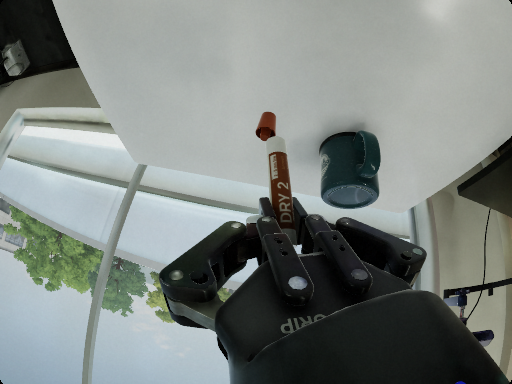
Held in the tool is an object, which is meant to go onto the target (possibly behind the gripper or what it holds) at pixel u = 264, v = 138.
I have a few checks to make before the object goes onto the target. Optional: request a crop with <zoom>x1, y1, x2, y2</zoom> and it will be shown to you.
<zoom>230, 110, 330, 210</zoom>
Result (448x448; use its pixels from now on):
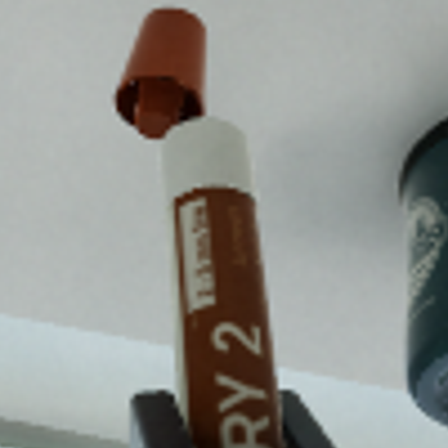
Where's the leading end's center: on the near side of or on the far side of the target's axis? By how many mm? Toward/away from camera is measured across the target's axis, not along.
5 mm to the near side
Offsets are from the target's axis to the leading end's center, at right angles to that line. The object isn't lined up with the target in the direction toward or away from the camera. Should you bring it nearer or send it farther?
Farther
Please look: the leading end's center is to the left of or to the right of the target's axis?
right
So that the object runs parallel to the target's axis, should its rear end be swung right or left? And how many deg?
11.4° left
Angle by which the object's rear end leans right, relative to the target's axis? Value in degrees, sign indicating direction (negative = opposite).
11.4
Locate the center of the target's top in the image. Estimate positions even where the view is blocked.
(154, 127)
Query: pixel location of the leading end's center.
(203, 146)
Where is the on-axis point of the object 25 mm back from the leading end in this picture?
(215, 252)
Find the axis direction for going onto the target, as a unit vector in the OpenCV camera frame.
[0.17, -0.88, 0.43]
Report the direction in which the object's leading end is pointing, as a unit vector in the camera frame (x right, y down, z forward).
[-0.03, -0.88, 0.47]
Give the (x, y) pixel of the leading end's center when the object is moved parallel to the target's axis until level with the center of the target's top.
(207, 121)
